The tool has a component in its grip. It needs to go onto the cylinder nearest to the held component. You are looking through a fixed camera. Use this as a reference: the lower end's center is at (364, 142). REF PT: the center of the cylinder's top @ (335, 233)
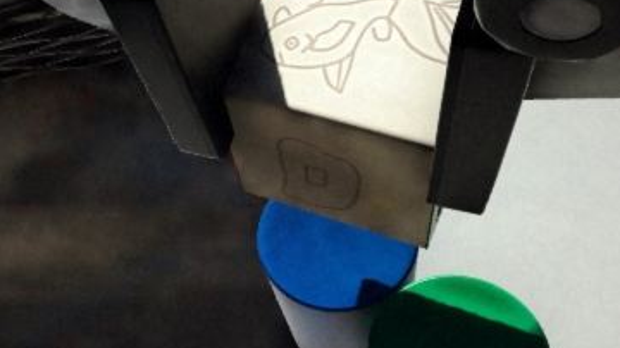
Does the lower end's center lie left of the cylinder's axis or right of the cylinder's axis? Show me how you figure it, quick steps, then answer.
Lower end at (364, 142), cylinder at (335, 233)
Gap along the axis ≈ 20.6 mm
Pushed straight on, it lands at (367, 193)
Its miss has a component of 37.1 px right
Scale that way ≈ 5.53 px/mm
Offset = 37.1 / 5.53 = 6.7 mm
Answer: Right
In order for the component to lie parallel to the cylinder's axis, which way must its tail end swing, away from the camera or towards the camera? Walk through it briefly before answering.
If it were straight, the component would be seen about 28° from end-on
It's seen about 31° from end-on
Its tail end leans 31 - 28 = 3° away from the camera, so its lower end points towards the camera
Answer: Towards
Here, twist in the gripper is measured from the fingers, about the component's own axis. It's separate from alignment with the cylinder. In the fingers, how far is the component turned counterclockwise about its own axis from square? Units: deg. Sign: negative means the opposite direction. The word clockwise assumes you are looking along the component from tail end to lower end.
-5
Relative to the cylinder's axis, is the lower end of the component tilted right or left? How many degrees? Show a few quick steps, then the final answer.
Lower end at (364, 142)
20 mm back along its center line: (362, 69)
If it were straight, that would be at (359, 76)
The difference has a component of 4.4 px right
At about 7.47 px/mm, that's 4.4 / 7.47 = 0.6 mm
Its tail end leans asin(0.6 / 20) = 2° that way, so its lower end points left
Answer: 2 deg left
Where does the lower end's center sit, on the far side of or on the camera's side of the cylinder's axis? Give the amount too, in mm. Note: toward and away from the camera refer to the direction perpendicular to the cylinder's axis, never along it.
7.3 mm to the far side
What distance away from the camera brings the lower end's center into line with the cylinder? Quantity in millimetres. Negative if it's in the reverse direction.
-7.3
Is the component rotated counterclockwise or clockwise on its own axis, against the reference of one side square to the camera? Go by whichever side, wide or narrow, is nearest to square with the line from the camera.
Clockwise
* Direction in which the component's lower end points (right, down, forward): [0.26, 0.41, 0.88]
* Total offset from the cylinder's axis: 9.9 mm
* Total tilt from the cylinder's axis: 4 deg
